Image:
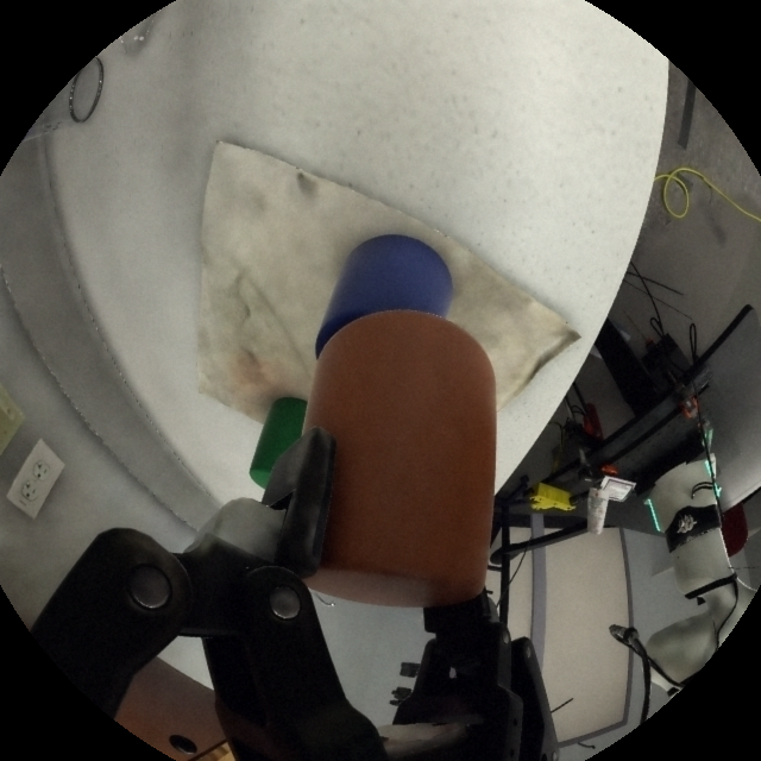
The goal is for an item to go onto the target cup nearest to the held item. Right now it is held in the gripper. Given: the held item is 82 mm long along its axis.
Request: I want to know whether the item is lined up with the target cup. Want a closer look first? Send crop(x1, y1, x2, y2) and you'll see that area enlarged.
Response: crop(240, 291, 710, 761)
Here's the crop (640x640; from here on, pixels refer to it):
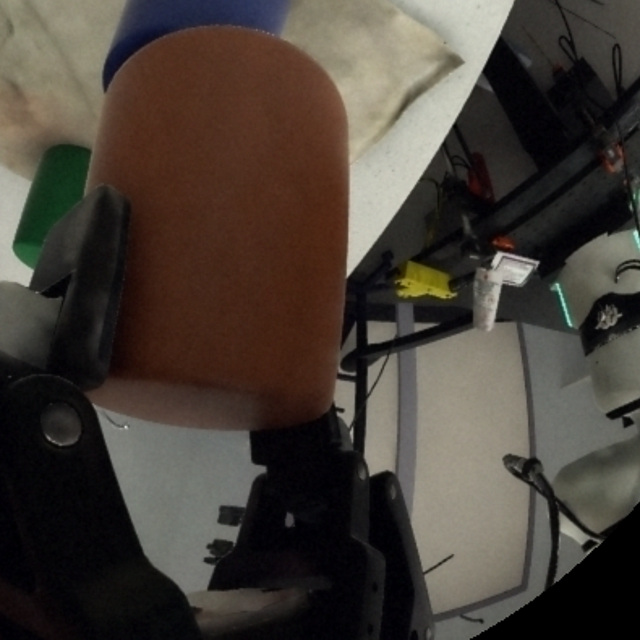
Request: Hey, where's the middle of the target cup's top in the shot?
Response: (174,99)
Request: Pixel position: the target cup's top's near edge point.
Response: (188,34)
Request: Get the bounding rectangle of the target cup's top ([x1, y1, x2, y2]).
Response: [101, 32, 252, 153]
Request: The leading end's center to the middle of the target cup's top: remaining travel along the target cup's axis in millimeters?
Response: 11.2 mm
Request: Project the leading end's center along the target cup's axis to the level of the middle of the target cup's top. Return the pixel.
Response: (227,114)
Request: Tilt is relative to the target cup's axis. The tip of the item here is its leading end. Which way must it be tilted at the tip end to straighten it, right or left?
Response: right
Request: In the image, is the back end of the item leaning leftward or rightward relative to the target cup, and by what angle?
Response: Rightward, 3.2°
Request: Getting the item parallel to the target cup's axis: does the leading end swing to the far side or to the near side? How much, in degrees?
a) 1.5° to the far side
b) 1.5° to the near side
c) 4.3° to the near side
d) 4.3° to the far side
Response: c
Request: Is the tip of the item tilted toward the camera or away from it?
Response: away
